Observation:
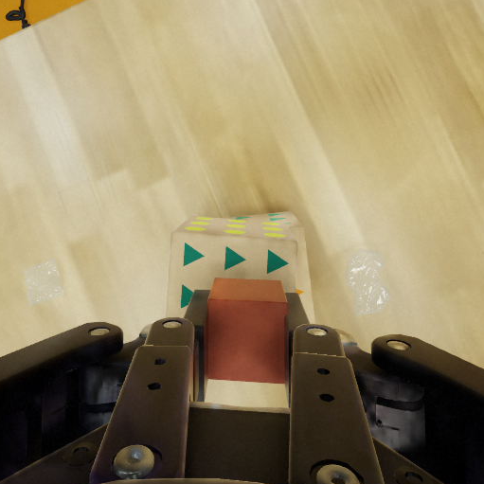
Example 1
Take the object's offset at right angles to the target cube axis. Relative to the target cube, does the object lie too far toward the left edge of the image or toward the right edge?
It lies too far toward the right edge.
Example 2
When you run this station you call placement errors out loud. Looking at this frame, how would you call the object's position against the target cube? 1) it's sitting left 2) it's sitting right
2
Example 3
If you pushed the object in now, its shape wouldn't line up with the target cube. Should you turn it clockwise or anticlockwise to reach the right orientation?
Turn it clockwise.
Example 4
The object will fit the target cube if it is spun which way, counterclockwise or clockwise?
clockwise
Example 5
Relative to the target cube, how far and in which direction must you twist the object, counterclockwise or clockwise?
Twist it 2.7° clockwise.
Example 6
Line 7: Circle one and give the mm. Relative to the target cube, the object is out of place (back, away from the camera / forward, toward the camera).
Forward, toward the camera, 2 mm
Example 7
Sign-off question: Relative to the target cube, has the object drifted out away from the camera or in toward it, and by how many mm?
In toward the camera, 2 mm
